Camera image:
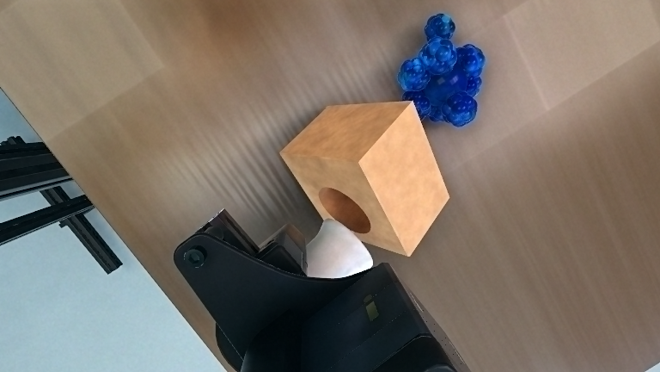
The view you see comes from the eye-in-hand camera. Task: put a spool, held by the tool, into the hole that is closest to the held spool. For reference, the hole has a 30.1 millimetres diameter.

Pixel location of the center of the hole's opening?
(343, 211)

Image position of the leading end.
(348, 242)

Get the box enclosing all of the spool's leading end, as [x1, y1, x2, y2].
[325, 217, 373, 266]

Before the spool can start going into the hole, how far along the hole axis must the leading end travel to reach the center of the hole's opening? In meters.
0.0103 m

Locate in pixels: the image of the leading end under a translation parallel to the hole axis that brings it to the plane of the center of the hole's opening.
(361, 225)

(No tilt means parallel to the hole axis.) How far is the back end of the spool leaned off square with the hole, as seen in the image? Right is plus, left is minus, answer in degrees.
-6°

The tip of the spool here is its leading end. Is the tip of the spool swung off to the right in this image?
Yes.

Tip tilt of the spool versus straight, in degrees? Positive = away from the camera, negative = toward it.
-4°

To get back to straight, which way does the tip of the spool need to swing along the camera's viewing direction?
Away from the camera
